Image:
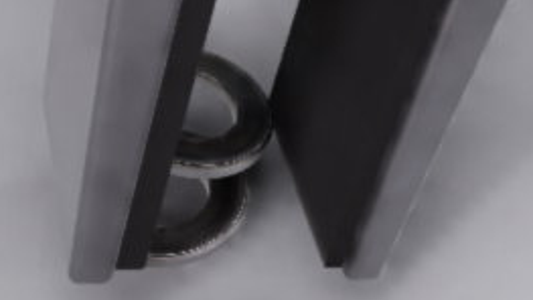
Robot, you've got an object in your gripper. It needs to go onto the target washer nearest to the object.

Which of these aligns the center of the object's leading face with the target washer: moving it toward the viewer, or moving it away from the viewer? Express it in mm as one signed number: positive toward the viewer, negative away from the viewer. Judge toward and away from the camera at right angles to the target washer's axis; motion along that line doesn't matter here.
+7.8

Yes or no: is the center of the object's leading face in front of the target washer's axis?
no

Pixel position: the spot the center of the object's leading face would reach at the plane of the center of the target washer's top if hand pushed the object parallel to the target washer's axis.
[187, 140]

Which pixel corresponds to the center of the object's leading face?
[189, 115]

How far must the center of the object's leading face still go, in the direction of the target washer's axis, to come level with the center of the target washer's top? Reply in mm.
4.3 mm

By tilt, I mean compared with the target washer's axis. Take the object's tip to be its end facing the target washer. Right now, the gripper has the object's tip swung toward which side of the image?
Left

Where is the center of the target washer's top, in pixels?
[163, 189]

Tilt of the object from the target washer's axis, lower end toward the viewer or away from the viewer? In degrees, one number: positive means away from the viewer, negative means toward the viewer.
0

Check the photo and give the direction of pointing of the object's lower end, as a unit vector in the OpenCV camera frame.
[-0.38, 0.69, 0.62]

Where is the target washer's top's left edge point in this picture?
[73, 186]
